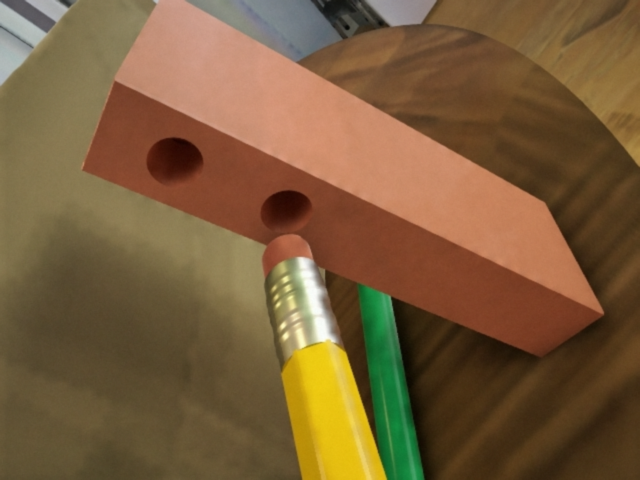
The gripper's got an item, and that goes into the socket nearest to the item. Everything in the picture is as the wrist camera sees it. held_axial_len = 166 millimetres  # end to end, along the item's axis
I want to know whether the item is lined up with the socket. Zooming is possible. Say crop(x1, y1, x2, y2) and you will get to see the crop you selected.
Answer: crop(120, 100, 470, 450)
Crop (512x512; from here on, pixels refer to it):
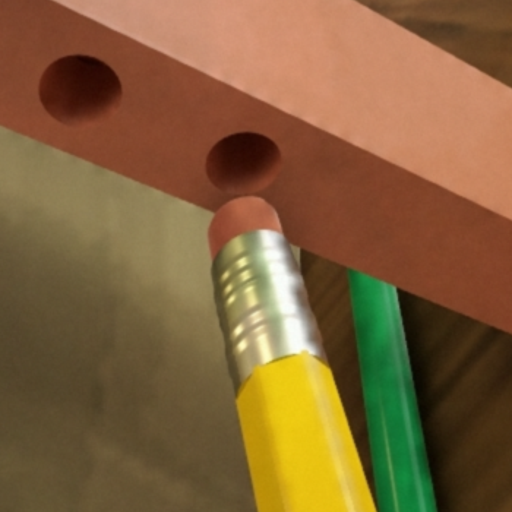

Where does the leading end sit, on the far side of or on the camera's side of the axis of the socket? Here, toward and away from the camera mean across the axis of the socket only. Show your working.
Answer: Leading end at (240, 220), socket at (243, 164)
Gap along the axis ≈ 11.1 mm
Pushed straight in, it lands at (243, 144)
Its miss has a component of 20.2 px towards the camera
Scale that way ≈ 7.72 px/mm
Offset = 20.2 / 7.72 = 2.6 mm
=> Camera's side

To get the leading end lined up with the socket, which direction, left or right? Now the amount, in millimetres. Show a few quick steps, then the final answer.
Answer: Leading end at (240, 220), socket at (243, 164)
Gap along the axis ≈ 11.1 mm
Pushed straight in, it lands at (243, 144)
Its miss has a component of 1.1 px left
Scale that way ≈ 9.91 px/mm
Offset = 1.1 / 9.91 = 0.1 mm
=> Right, 0.1 mm

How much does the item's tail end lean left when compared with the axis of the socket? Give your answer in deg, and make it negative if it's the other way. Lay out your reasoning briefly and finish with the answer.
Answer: Leading end at (240, 220)
20 mm back along its center line: (289, 404)
If it were straight, that would be at (233, 416)
The difference has a component of 55.2 px right
At about 14.19 px/mm, that's 55.2 / 14.19 = 3.9 mm
Its tail end leans asin(3.9 / 20) = 11° that way, so its leading end points left
=> -11

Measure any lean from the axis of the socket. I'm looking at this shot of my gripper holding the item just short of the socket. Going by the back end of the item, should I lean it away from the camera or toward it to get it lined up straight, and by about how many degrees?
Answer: Away from the camera, 3°

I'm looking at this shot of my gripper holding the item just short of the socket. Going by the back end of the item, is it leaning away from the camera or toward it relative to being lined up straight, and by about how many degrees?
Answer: Toward the camera, 3°
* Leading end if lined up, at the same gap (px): (240, 241)
